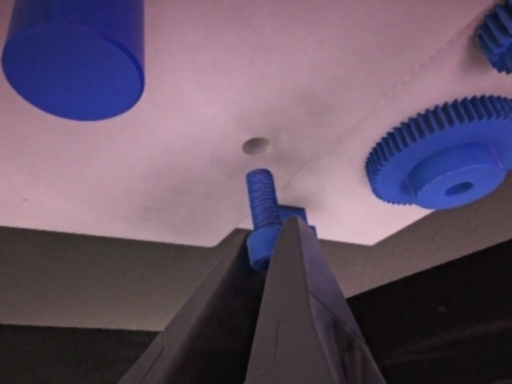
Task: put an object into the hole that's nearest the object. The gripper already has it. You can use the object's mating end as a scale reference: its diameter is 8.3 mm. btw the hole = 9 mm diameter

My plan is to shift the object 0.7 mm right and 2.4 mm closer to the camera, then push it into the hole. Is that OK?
Yes. It's already straight, so go ahead.
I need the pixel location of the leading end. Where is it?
(259, 175)
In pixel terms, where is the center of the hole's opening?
(256, 146)
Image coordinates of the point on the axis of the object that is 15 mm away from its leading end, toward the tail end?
(267, 219)
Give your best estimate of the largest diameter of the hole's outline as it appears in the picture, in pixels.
29
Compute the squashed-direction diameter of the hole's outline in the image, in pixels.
17
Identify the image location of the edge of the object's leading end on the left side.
(245, 178)
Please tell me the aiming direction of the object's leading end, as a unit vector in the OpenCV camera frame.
[-0.15, -0.85, 0.50]
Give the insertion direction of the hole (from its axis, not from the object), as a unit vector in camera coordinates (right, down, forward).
[-0.14, -0.86, 0.49]
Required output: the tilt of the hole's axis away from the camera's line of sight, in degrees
54.4
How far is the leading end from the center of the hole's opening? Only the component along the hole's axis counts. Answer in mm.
9.1 mm
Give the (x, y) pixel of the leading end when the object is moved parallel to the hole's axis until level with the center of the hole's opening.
(255, 151)
